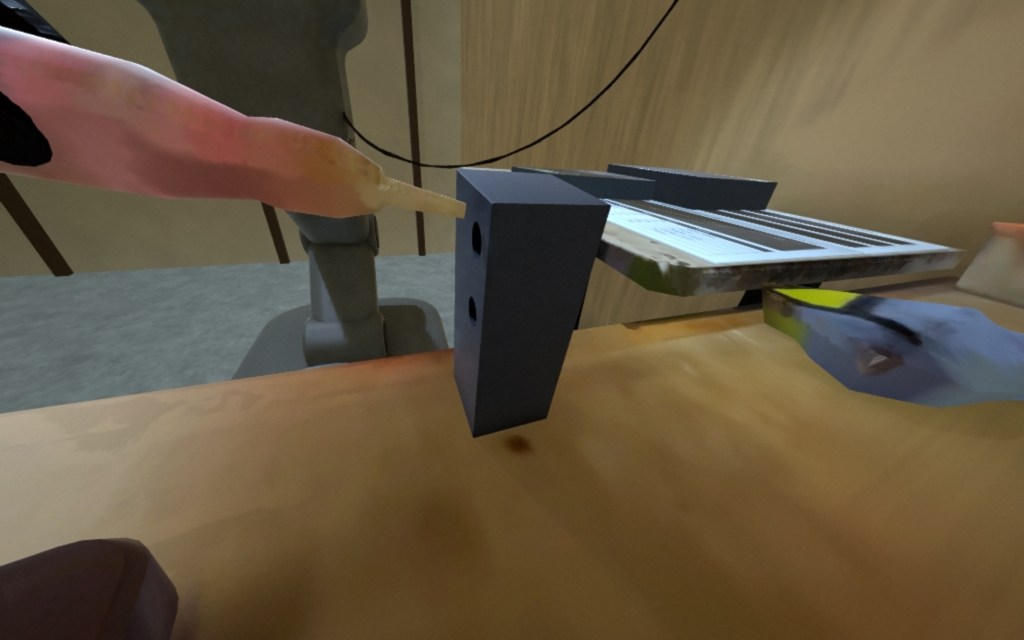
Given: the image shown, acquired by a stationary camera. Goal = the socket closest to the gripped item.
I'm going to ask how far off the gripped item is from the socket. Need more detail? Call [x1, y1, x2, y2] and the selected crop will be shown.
[340, 110, 550, 320]
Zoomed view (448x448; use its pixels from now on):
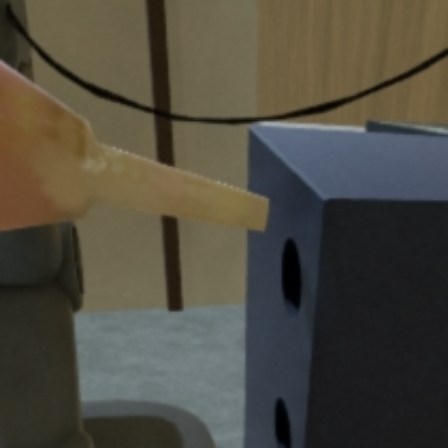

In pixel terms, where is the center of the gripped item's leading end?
(266, 215)

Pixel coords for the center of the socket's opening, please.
(291, 279)

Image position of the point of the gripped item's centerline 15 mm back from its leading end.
(126, 185)

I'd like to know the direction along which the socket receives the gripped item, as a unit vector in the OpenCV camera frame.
[0.92, -0.12, 0.36]

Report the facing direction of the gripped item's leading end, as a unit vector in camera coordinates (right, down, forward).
[0.96, 0.12, 0.25]

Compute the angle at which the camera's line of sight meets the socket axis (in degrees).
74

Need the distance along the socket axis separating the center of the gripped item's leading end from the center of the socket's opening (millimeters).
3.0

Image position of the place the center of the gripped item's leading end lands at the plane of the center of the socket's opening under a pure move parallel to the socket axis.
(292, 215)

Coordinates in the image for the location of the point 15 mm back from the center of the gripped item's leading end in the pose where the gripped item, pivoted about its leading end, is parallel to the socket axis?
(126, 213)

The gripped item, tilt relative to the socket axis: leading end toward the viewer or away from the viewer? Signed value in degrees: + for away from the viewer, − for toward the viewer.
-11

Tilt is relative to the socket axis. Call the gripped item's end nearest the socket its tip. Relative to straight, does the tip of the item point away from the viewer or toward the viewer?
toward

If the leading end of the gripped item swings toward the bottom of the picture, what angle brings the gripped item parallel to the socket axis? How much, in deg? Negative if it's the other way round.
-12

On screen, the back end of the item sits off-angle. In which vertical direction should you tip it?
Down

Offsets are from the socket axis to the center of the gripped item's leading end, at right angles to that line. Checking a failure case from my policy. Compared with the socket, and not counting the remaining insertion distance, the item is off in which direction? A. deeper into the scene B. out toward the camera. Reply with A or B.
B

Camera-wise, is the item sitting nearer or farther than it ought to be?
nearer
